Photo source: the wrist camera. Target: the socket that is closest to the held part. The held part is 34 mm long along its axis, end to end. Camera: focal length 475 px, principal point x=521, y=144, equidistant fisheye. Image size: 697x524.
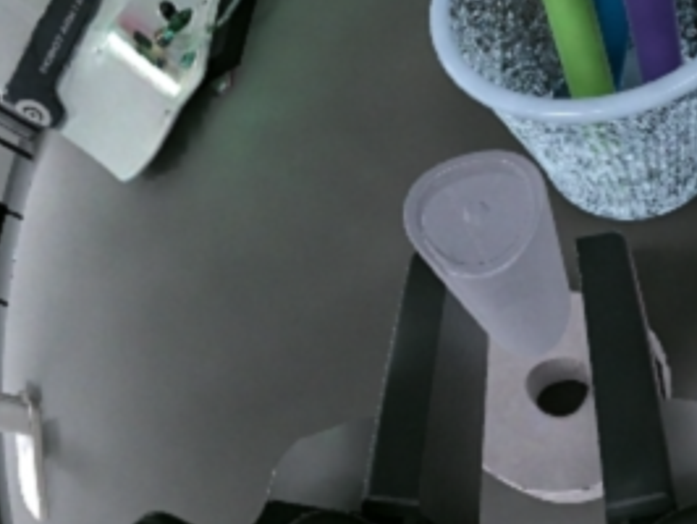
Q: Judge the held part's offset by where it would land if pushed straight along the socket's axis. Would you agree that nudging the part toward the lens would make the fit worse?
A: Yes
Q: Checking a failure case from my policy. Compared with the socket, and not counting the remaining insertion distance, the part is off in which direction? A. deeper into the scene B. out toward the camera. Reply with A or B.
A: B
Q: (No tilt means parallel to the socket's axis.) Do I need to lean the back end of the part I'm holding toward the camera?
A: No.
